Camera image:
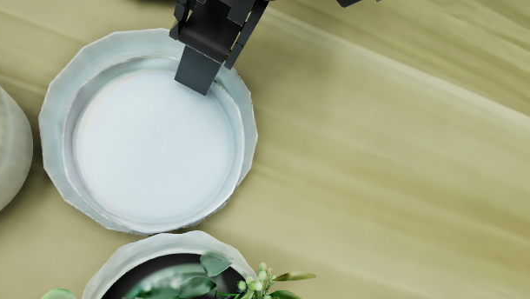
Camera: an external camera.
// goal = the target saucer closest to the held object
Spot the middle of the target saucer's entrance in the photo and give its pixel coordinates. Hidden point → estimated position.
(154,127)
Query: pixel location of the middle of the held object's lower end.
(157,144)
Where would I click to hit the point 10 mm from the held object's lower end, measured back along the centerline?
(157,142)
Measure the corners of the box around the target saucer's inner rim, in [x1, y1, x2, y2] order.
[41, 30, 255, 232]
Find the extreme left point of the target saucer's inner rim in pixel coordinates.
(40,122)
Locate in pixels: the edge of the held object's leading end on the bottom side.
(153,224)
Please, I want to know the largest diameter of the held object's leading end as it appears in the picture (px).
162
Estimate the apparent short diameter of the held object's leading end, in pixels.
152
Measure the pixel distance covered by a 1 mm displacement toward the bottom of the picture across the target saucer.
1.5
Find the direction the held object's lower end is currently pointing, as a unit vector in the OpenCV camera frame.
[-0.26, 0.15, 0.95]
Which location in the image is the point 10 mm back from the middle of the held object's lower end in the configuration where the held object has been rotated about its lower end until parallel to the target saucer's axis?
(157,142)
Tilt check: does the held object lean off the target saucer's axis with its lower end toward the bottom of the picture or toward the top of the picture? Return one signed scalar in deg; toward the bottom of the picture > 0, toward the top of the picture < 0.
0
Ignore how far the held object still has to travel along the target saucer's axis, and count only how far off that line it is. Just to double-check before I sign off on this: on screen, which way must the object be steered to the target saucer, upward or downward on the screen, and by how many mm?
Upward, 11.8 mm
